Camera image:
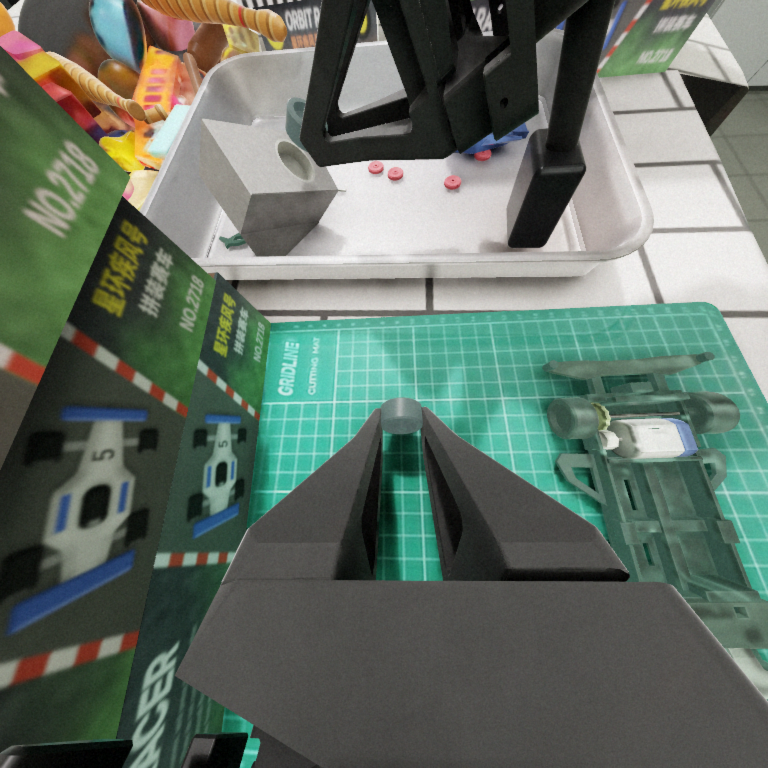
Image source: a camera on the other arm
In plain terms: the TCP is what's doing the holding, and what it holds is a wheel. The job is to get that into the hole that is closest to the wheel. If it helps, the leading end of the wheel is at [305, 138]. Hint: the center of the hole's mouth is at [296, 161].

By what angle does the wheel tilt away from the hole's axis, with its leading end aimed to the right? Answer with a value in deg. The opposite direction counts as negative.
15
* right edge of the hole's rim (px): [312, 176]
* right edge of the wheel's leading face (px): [323, 151]
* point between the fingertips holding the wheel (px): [315, 142]
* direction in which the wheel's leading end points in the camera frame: [-0.45, 0.24, 0.86]
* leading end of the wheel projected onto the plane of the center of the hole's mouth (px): [296, 161]
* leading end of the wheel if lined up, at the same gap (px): [305, 138]
